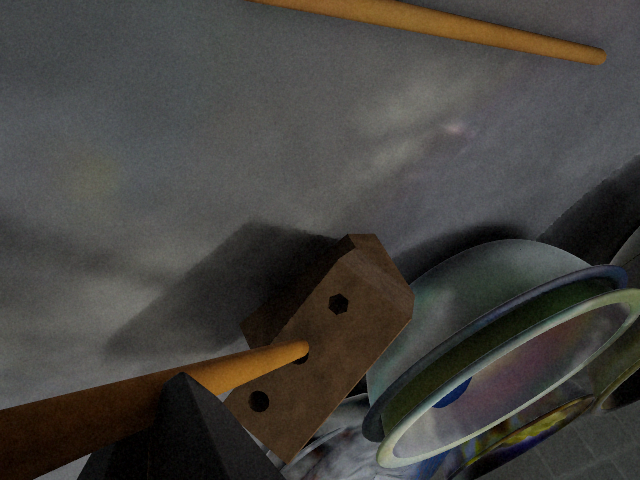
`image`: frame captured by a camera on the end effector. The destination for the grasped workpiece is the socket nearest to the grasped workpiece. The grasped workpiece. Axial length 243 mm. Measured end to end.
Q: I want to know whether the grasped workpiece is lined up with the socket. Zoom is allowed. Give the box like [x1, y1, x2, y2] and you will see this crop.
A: [240, 300, 340, 400]
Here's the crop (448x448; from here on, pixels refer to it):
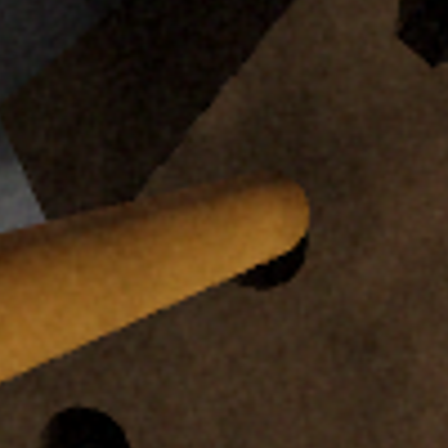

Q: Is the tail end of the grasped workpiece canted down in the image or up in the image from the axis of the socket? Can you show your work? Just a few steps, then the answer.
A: Leading end at (272, 211)
50 mm back along its center line: (114, 265)
If it were straight, that would be at (100, 411)
The difference has a component of 142.3 px up in the image
At about 16.6 px/mm, that's 142.3 / 16.6 = 8.6 mm
Its tail end leans asin(8.6 / 50) = 10° that way, so its leading end points down in the image
Final answer: Up

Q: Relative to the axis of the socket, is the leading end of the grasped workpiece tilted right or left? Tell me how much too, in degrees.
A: Left, 1 degree
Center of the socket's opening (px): (258, 240)
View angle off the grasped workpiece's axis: 11 degrees
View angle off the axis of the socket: 19 degrees
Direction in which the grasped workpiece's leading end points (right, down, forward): [0.16, 0.11, 0.98]
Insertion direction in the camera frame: [0.17, -0.07, 0.98]
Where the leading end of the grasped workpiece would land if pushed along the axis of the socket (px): (280, 201)
